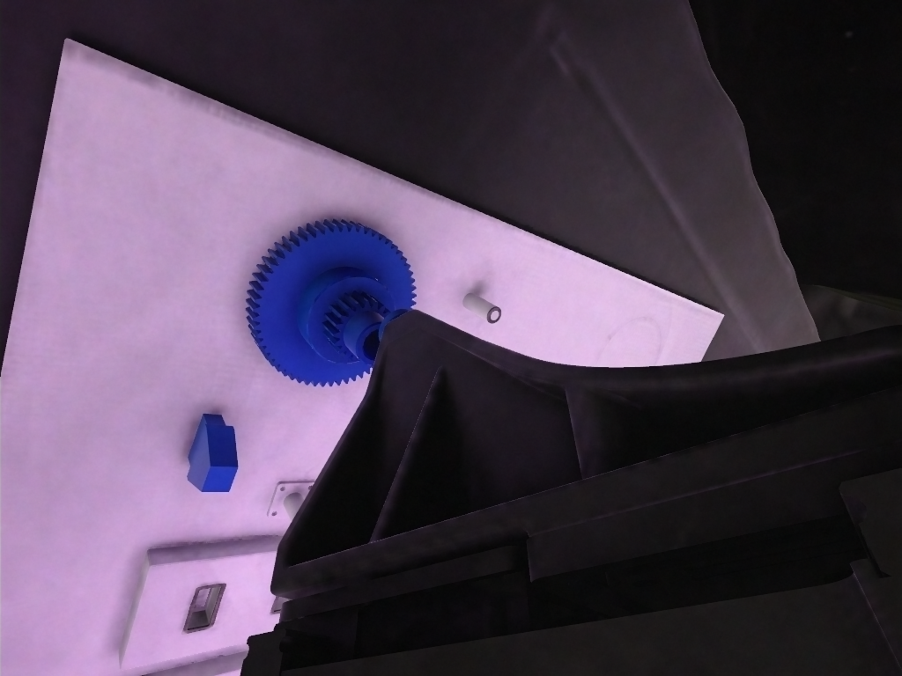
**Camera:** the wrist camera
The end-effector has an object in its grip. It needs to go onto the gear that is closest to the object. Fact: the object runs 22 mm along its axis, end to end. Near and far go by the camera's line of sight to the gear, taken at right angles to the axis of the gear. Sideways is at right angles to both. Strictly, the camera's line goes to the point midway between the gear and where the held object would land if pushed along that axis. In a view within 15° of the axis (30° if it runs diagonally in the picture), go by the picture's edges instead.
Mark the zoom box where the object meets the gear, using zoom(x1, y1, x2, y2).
zoom(320, 230, 460, 370)
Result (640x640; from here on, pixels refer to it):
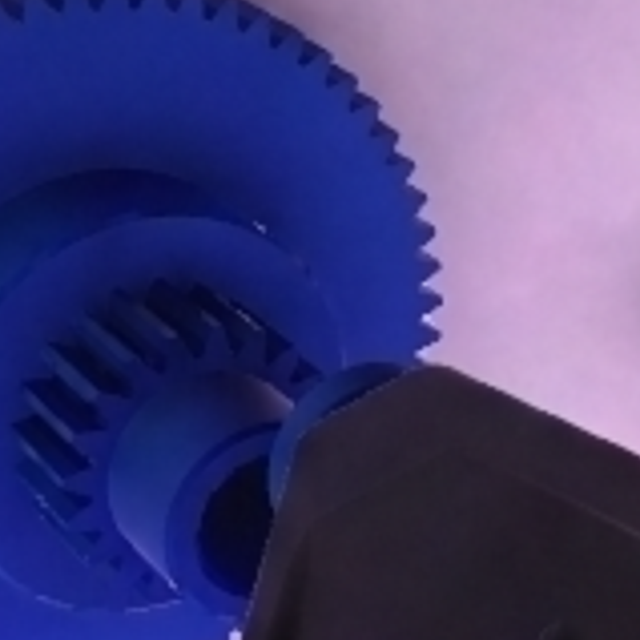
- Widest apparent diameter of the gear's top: 222 px
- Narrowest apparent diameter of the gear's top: 177 px
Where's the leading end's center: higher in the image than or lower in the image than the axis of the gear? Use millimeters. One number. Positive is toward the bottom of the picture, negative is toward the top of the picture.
-7.7
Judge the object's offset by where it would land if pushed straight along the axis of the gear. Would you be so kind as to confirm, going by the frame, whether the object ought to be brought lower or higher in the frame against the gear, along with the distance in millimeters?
Lower, 7.7 mm
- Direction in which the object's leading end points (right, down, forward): [-0.51, -0.35, 0.78]
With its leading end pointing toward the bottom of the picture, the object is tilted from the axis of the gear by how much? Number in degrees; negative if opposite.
0
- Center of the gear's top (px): (268, 525)
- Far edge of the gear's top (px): (336, 581)
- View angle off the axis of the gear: 36°
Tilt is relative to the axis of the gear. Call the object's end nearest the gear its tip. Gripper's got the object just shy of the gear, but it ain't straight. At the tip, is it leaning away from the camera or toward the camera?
Away
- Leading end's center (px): (362, 459)
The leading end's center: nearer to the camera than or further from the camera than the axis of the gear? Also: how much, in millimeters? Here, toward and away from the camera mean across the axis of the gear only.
0.5 mm further
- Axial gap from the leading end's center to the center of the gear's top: 2.5 mm
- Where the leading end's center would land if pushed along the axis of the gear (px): (346, 446)
